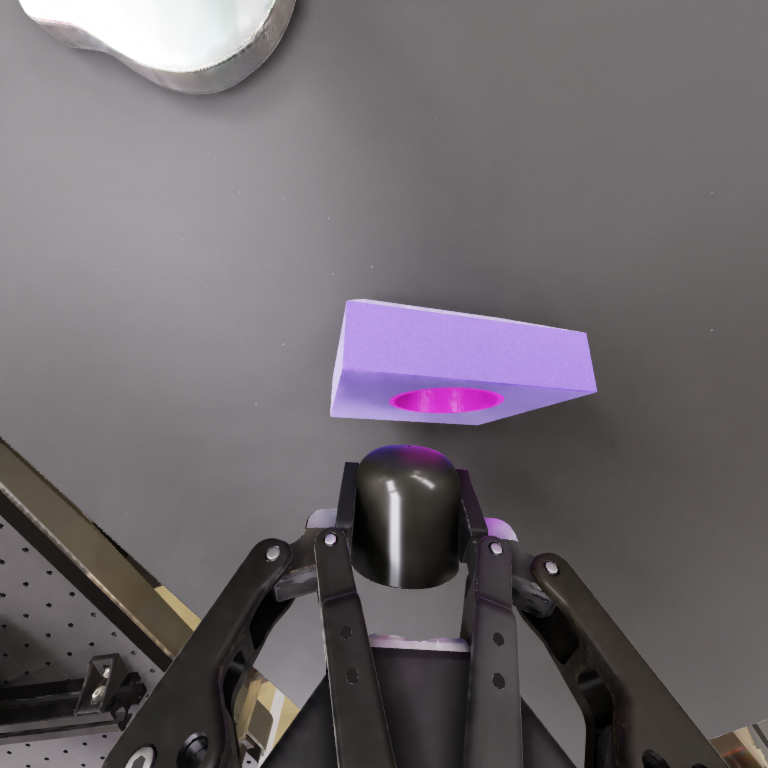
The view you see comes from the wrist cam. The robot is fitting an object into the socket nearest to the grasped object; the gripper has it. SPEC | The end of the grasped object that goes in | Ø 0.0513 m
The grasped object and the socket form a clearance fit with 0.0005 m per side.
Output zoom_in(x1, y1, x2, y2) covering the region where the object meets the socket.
zoom_in(260, 340, 570, 650)
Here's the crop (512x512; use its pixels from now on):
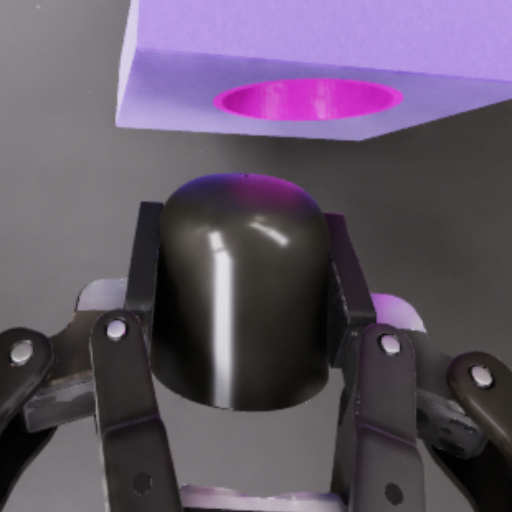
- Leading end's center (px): (244, 175)
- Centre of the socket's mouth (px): (304, 103)
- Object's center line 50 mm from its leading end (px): (237, 348)
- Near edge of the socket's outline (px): (310, 81)
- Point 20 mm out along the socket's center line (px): (307, 168)
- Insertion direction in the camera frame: [0.02, -0.96, 0.28]
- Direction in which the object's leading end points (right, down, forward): [0.05, -0.99, 0.09]
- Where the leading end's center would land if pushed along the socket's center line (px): (244, 102)
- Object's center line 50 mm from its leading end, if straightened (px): (244, 361)

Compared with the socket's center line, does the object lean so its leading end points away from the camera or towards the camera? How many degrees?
Towards, 11°

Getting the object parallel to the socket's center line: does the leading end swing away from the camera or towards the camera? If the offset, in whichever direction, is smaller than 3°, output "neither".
Away

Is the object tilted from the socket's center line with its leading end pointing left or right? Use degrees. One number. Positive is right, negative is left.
3
